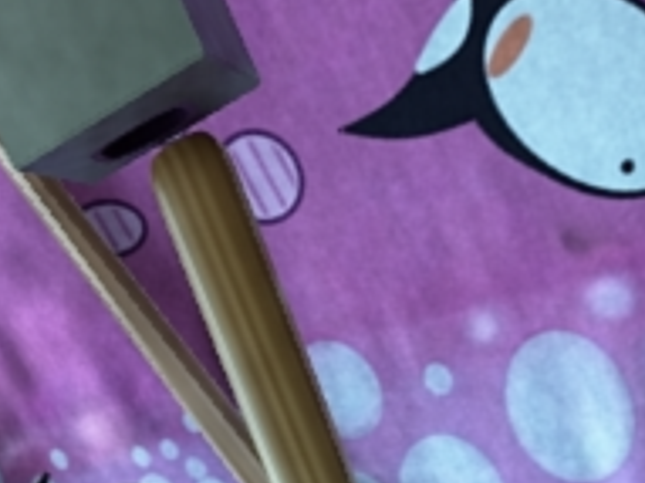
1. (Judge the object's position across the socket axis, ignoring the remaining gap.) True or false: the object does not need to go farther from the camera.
True
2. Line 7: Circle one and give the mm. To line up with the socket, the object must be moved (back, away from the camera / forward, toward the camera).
Forward, toward the camera, 5 mm
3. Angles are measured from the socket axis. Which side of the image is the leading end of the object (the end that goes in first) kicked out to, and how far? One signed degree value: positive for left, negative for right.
-3°
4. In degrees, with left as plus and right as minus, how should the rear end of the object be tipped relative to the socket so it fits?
-3°
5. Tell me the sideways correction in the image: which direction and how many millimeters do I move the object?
Left, 3 mm
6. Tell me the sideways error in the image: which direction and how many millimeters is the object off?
Right, 3 mm
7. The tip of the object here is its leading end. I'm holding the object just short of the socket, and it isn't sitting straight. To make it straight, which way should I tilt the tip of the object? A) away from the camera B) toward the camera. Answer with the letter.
B
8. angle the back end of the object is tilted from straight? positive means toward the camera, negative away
+8°
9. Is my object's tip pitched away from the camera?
Yes.
